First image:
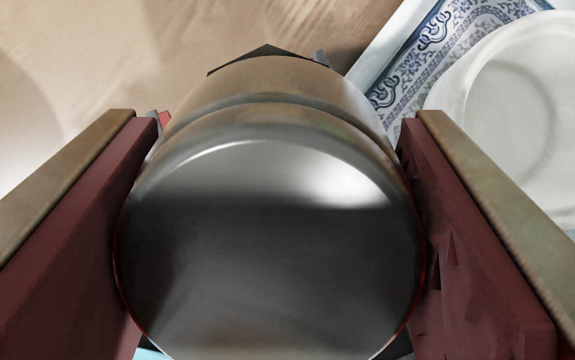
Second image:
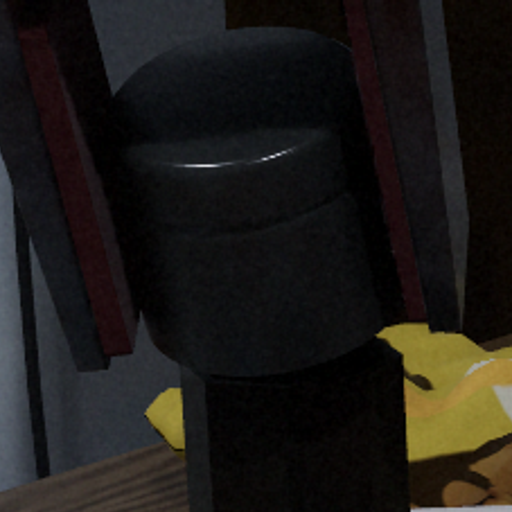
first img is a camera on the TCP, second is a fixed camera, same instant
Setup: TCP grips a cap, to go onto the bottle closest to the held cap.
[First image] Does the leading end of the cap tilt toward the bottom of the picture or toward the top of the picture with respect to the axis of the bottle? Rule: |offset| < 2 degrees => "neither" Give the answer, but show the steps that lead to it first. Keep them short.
Leading end at (276, 169)
20 mm back along its center line: (271, 241)
If it were straight, that would be at (289, 175)
The difference has a component of 67.3 px toward the bottom of the picture
At about 9.57 px/mm, that's 67.3 / 9.57 = 7.0 mm
Its back end leans asin(7.0 / 20) = 20° that way, so its leading end points toward the top of the picture
So: Up
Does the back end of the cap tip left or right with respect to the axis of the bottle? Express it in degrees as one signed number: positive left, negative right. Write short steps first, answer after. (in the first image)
Leading end at (276, 169)
20 mm back along its center line: (271, 241)
If it were straight, that would be at (289, 175)
The difference has a component of 17.5 px left
At about 9.57 px/mm, that's 17.5 / 9.57 = 1.8 mm
Its back end leans asin(1.8 / 20) = 5° that way, so its leading end points right
So: 5
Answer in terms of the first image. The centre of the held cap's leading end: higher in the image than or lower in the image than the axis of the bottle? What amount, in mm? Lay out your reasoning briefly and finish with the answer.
Leading end at (276, 169), bottle at (272, 129)
Gap along the axis ≈ 8.9 mm
Pushed straight on, it lands at (272, 167)
Its miss has a component of 38.1 px toward the bottom of the picture
Scale that way ≈ 6.55 px/mm
Offset = 38.1 / 6.55 = 5.8 mm
So: Lower, 5.8 mm
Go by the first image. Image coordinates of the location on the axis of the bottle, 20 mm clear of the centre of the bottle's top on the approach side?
(283, 123)
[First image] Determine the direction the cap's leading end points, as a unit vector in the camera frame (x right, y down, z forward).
[0.01, -0.40, 0.92]
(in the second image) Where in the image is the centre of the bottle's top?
(290, 357)
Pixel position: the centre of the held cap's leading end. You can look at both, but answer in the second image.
(279, 294)
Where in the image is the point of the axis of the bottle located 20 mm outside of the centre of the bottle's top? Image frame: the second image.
(281, 187)
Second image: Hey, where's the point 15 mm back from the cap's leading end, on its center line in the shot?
(253, 184)
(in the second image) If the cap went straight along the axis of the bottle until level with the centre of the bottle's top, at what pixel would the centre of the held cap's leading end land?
(283, 370)
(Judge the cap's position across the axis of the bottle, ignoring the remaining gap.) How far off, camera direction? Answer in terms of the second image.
5.7 mm too close to the camera.
